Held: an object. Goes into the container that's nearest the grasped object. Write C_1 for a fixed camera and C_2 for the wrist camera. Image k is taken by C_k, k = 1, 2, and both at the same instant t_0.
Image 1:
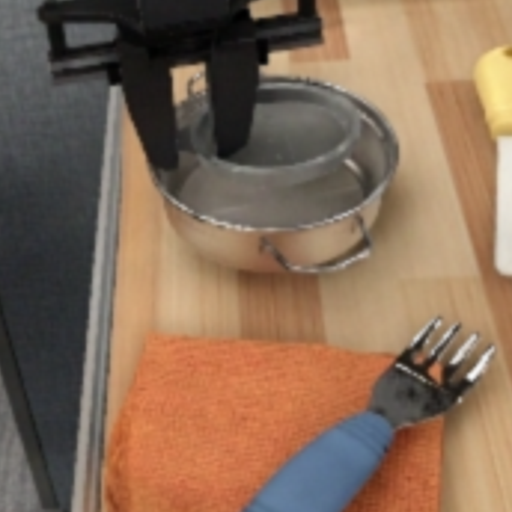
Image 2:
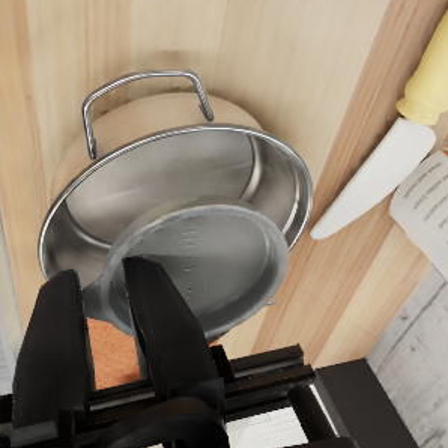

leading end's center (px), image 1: [274, 142]
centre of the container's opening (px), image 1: [269, 146]
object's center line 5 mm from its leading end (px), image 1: [274, 131]
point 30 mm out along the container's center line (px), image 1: [269, 84]
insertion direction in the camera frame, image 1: [0.14, 0.71, 0.69]
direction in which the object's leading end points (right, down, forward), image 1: [0.17, 0.78, 0.60]
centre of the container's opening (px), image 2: [183, 240]
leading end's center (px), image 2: [190, 263]
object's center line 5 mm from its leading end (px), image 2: [194, 274]
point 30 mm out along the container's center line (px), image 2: [211, 319]
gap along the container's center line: 6.0 mm
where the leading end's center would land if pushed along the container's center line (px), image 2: [185, 249]
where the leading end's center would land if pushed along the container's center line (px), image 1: [274, 154]

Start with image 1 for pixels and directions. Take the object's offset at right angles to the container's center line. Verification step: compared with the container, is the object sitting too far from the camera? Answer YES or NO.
NO

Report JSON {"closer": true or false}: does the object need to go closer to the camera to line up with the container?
{"closer": false}

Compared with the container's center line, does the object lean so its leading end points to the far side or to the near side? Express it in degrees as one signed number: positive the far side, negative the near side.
-6

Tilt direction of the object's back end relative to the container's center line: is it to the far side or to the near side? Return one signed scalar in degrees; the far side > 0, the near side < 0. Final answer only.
6

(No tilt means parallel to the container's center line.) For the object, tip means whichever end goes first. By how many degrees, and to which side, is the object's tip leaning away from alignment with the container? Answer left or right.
3 degrees, right

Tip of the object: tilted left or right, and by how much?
Right by 3°
